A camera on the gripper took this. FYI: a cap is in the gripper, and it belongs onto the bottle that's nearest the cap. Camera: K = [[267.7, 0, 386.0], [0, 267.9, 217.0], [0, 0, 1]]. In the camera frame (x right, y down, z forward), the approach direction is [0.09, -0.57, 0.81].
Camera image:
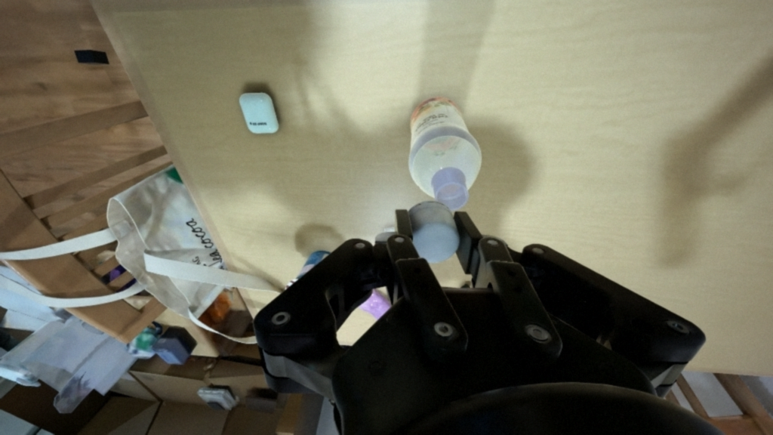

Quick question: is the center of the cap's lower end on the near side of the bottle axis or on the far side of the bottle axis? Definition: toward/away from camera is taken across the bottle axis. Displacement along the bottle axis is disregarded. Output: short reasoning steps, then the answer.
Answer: Leading end at [428, 221], bottle at [451, 197]
Gap along the axis ≈ 35.0 mm
Pushed straight on, it lands at [426, 194]
Its miss has a component of 6.5 px to the near side
Scale that way ≈ 1.15 px/mm
Offset = 6.5 / 1.15 = 5.7 mm
Answer: near side
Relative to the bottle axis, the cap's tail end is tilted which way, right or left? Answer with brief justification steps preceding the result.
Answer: Leading end at [428, 221]
20 mm back along its center line: [432, 239]
If it were straight, that would be at [429, 241]
The difference has a component of 3.7 px right
At about 1.73 px/mm, that's 3.7 / 1.73 = 2.1 mm
Its tail end leans asin(2.1 / 20) = 6° that way, so its leading end points left
Answer: right
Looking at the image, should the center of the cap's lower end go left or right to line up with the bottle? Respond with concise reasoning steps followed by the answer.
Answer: Leading end at [428, 221], bottle at [451, 197]
Gap along the axis ≈ 35.0 mm
Pushed straight on, it lands at [426, 194]
Its miss has a component of 24.7 px left
Scale that way ≈ 1.36 px/mm
Offset = 24.7 / 1.36 = 18.2 mm
Answer: right
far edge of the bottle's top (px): [453, 210]
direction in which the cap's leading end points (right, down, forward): [0.00, -0.50, 0.87]
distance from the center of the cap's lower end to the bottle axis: 19.0 mm
